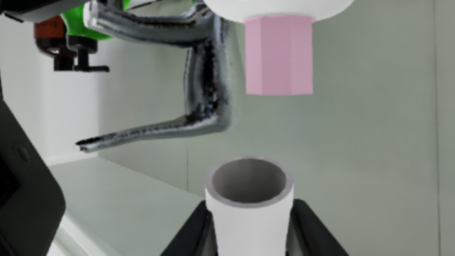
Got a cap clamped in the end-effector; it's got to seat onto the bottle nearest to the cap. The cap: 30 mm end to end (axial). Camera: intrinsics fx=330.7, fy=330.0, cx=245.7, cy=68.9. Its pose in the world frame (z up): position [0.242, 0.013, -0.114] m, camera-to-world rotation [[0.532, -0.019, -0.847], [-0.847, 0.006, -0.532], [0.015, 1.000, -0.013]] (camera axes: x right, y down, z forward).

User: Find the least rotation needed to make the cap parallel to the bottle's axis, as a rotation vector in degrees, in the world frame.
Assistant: [-9, 14, 0]

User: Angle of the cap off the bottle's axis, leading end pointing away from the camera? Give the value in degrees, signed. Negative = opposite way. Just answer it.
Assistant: -17

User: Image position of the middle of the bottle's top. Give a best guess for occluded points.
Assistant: [280, 92]

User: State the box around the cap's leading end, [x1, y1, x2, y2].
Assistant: [204, 155, 293, 208]

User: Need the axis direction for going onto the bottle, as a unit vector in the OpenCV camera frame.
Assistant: [-0.02, -1.00, 0.01]

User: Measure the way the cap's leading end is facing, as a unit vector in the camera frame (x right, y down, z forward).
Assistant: [-0.01, -0.96, -0.28]

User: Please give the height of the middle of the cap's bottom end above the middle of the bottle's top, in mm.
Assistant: 22.9 mm

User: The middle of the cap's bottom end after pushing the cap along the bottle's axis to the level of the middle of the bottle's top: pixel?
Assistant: [247, 93]

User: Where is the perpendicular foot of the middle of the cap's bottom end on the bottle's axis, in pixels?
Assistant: [281, 177]
